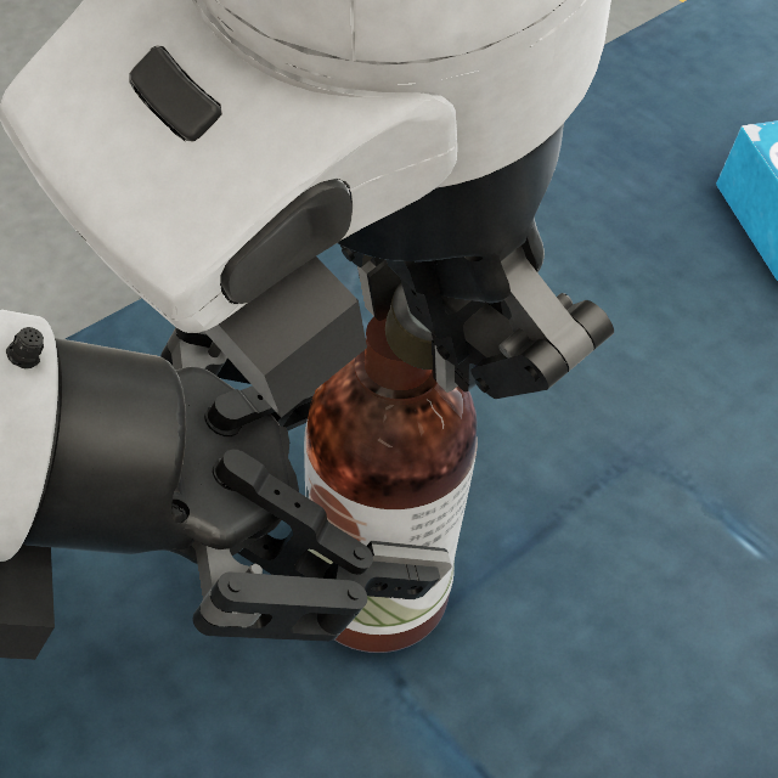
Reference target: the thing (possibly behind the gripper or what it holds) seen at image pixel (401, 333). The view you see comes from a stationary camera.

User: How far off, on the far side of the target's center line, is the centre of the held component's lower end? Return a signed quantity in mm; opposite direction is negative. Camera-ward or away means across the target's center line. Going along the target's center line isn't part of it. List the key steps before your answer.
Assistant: Leading end at (428, 332), target at (401, 333)
Gap along the axis ≈ 4.2 mm
Pushed straight on, it lands at (427, 339)
Its miss has a component of 3.3 px closer to the camera
Scale that way ≈ 2.13 px/mm
Offset = 3.3 / 2.13 = 1.5 mm
Answer: -1.5
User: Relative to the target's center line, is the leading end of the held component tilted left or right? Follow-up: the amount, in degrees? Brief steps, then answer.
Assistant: Leading end at (428, 332)
10 mm back along its center line: (432, 317)
If it were straight, that would be at (430, 312)
The difference has a component of 1.5 px right
At about 2.9 px/mm, that's 1.5 / 2.9 = 0.5 mm
Its top leans asin(0.5 / 10) = 3° that way, so its leading end points left
Answer: 3° left
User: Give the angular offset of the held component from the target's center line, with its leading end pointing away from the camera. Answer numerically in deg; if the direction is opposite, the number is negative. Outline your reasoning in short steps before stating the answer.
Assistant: If it were straight, the held component would be seen about 41° from end-on
It's seen about 32° from end-on
Its top leans 41 - 32 = 9° closer to the camera, so its leading end points farther from the camera
Answer: 9
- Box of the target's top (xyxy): [365, 307, 436, 360]
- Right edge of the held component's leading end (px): (472, 337)
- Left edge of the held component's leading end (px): (385, 326)
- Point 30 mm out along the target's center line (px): (406, 275)
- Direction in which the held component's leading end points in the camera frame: [-0.09, 0.48, 0.87]
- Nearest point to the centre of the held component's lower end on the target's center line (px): (401, 326)
